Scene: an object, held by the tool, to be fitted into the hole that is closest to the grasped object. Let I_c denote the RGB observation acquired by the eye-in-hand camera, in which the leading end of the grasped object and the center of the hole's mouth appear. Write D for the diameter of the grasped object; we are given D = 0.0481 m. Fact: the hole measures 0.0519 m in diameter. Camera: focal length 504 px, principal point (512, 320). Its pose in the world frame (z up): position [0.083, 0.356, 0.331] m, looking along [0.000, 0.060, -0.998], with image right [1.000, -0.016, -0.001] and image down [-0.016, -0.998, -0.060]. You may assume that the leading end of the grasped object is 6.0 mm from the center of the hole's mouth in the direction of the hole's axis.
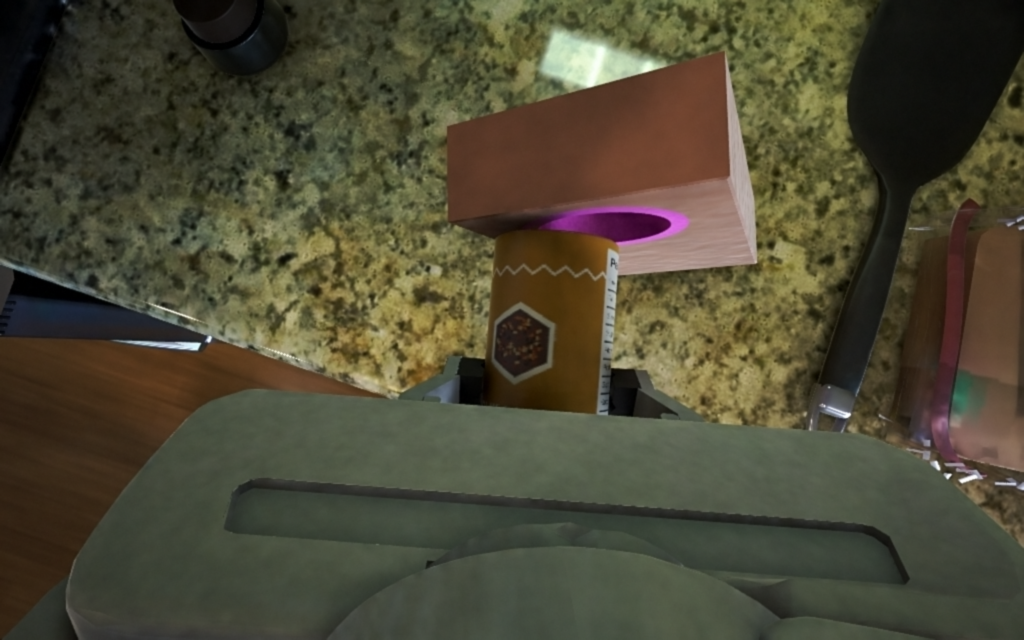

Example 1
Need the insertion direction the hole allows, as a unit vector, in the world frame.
[0.00, 1.00, 0.00]

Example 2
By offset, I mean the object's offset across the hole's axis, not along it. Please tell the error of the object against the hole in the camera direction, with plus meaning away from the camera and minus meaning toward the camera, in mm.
-5 mm

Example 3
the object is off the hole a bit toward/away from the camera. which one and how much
toward, 5 mm

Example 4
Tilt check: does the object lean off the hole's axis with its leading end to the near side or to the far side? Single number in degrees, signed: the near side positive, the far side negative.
-1

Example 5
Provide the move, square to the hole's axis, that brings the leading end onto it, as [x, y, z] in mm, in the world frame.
[18.6, 0.0, -2.4]

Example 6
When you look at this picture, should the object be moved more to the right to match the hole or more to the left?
right

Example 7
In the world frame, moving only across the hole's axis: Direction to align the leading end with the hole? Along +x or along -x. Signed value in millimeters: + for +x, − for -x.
19
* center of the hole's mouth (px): (602, 230)
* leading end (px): (556, 244)
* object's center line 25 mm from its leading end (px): (551, 308)
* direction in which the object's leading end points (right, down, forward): [0.08, -0.99, 0.06]
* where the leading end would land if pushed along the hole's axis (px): (556, 229)
